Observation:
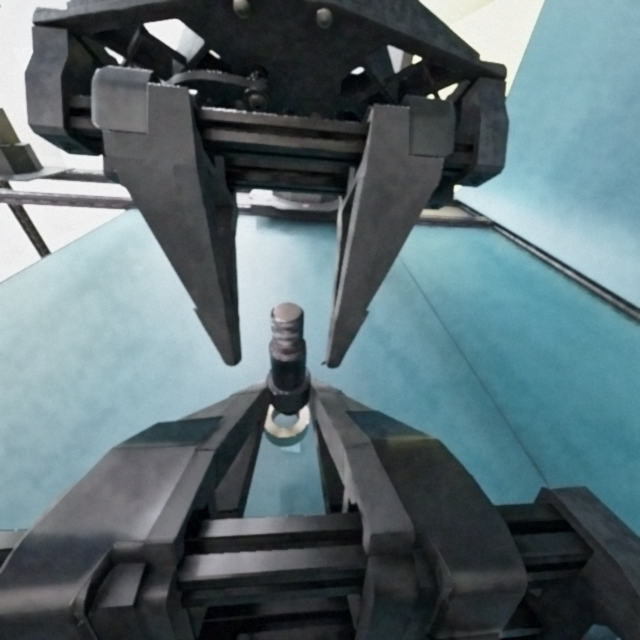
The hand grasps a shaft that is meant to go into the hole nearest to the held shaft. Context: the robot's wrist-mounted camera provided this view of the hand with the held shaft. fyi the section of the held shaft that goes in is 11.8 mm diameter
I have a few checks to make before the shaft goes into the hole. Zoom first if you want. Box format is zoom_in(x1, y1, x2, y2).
zoom_in(220, 310, 340, 430)
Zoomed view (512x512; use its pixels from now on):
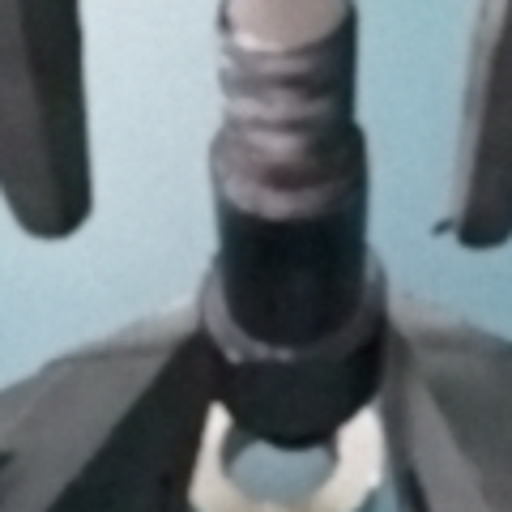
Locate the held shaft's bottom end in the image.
(295, 411)
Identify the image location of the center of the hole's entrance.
(281, 447)
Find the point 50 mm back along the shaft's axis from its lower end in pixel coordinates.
(288, 139)
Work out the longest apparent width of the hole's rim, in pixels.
125 px
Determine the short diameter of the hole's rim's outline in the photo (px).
110 px
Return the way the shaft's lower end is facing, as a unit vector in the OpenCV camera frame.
[-0.07, 0.72, 0.69]
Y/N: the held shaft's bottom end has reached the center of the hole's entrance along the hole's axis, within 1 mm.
no
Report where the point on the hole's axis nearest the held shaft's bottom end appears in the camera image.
(280, 413)
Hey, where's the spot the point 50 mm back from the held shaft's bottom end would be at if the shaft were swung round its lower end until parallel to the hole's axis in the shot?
(294, 104)
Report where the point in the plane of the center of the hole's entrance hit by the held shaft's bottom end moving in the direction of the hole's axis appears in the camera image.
(295, 445)
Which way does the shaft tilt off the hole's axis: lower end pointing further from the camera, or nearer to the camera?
further
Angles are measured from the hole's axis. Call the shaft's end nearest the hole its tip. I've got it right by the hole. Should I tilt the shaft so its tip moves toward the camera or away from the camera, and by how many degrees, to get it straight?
Tip toward the camera, 5.2°
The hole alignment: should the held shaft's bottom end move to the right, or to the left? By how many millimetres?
left, 1.8 mm
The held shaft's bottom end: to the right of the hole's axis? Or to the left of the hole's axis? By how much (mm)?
right, 1.8 mm
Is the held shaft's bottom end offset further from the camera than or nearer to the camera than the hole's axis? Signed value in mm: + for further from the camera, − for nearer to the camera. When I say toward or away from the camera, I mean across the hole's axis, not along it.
0.1
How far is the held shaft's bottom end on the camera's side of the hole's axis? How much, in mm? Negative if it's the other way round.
-0.1
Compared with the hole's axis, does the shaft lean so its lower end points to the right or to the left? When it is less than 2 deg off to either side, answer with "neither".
neither
